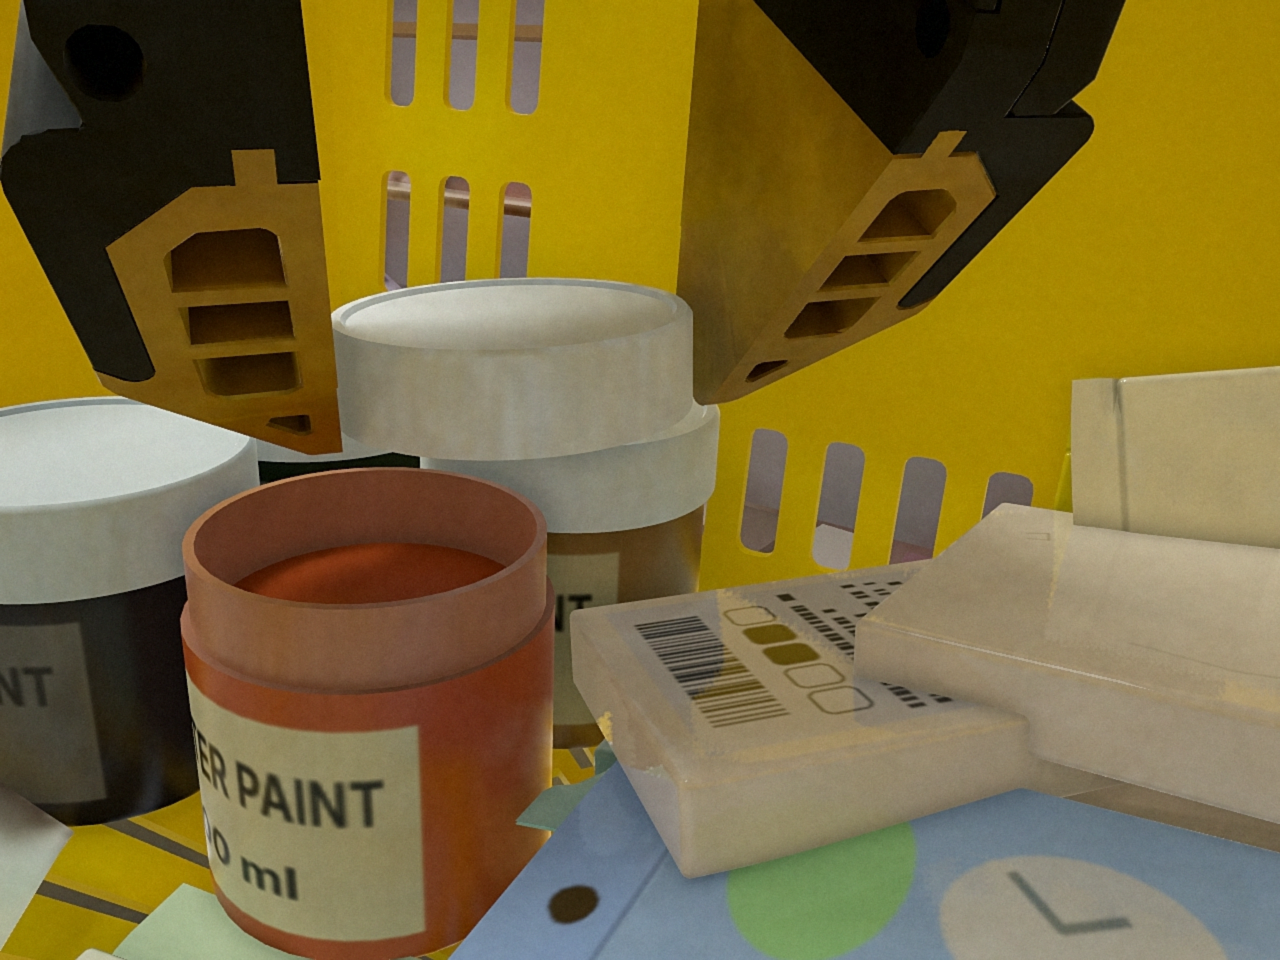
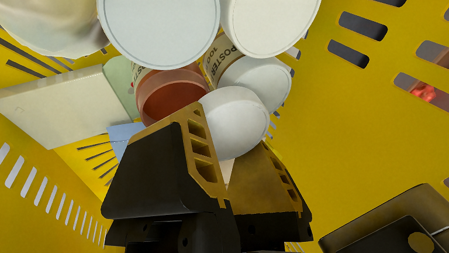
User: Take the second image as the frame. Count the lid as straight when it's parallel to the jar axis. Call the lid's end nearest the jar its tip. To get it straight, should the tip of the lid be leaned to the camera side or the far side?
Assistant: Lean it 3° to the camera side.

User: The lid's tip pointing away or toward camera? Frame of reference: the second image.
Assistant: away

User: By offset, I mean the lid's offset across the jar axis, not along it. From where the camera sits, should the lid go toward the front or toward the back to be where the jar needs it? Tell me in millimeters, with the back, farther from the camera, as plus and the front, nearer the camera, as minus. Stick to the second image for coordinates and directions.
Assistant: -12.6 mm

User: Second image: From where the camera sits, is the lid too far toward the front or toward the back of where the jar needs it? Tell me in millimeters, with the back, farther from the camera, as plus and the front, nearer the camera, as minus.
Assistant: +12.6 mm

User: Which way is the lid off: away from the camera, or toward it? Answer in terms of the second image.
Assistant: away

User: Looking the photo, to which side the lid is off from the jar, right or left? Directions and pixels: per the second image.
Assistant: Right

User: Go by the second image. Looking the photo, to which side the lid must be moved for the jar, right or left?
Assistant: Left
